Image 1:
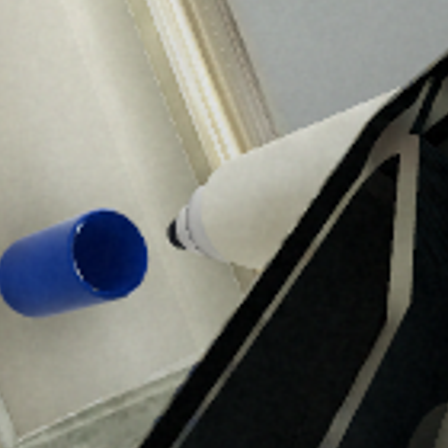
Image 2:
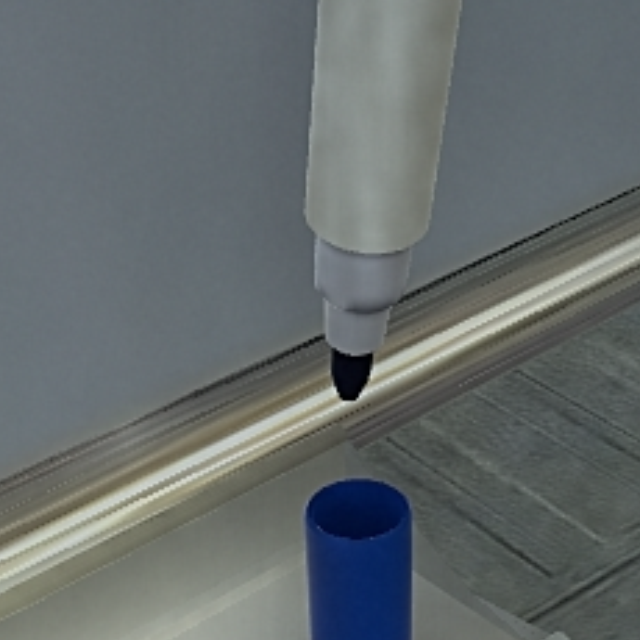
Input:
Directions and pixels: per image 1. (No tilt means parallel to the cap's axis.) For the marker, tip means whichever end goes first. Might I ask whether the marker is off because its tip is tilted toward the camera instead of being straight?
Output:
No
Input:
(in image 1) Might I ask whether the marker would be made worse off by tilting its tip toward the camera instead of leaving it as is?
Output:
No
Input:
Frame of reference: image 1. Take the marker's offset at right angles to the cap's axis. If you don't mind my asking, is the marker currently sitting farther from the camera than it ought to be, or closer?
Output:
farther
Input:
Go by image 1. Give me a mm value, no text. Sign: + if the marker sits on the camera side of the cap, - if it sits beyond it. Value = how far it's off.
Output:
-1.9
